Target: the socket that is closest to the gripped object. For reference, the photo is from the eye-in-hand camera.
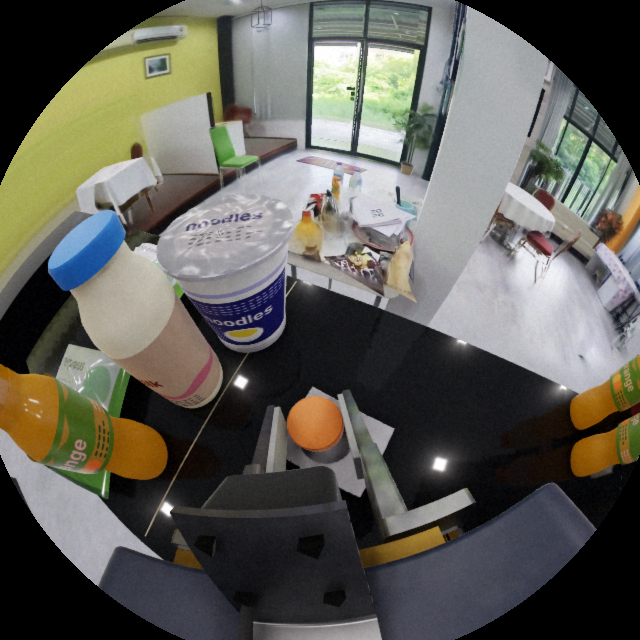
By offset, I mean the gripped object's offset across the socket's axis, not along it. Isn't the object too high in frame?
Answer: Yes
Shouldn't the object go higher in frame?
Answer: No
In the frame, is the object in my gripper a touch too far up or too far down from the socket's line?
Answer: up
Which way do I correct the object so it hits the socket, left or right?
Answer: right
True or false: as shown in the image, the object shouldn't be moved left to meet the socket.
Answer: True
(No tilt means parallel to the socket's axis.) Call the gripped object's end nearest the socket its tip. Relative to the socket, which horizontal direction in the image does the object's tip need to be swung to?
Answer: Left
